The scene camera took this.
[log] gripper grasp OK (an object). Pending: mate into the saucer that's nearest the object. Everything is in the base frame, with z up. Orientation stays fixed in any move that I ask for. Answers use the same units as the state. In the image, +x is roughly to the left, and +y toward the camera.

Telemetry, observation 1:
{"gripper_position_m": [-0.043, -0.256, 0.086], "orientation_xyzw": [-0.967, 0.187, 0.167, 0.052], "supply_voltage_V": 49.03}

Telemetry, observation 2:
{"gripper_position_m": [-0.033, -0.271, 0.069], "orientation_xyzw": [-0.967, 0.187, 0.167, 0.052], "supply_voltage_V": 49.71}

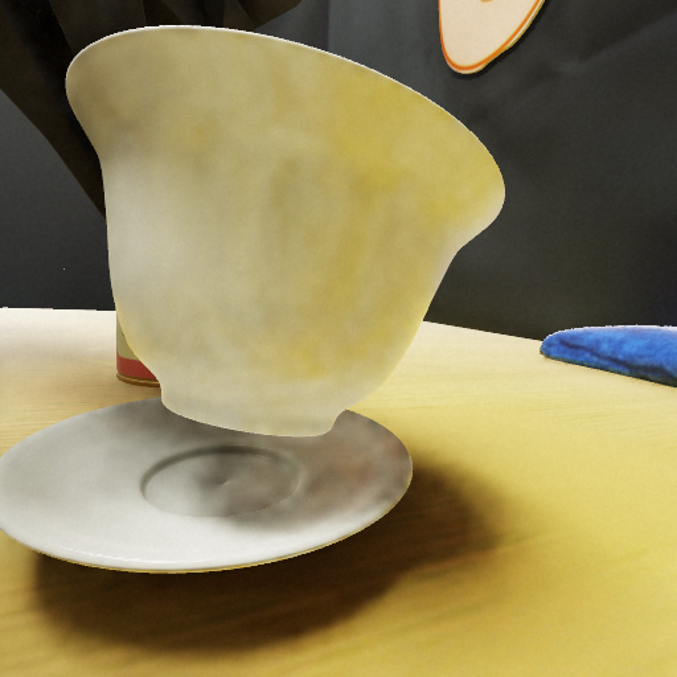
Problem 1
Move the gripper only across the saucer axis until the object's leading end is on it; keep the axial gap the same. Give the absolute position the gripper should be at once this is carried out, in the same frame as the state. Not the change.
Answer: [-0.026, -0.283, 0.069]
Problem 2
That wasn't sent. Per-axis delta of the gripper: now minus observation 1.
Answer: [0.010, -0.015, -0.017]
